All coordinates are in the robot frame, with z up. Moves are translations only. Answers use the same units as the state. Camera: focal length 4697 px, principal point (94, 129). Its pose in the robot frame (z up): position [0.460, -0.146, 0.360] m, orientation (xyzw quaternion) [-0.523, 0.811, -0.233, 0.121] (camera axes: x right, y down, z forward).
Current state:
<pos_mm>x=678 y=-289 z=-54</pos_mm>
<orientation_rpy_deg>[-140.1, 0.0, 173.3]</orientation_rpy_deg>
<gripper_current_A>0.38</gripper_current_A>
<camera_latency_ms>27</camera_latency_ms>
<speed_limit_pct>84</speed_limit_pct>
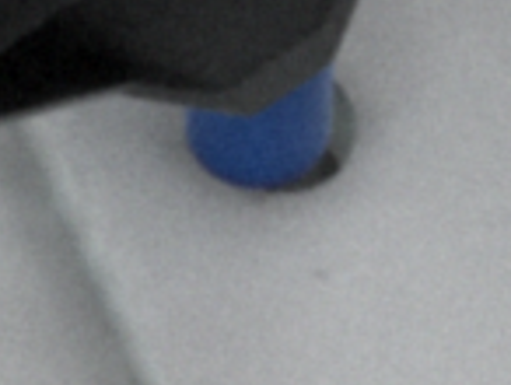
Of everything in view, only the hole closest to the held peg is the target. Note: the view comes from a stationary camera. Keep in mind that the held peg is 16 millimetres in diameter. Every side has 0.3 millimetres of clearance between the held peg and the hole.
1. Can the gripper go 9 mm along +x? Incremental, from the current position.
x=9 y=0 z=0
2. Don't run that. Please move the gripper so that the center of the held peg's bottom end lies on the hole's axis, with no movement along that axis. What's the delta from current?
x=1 y=-3 z=0
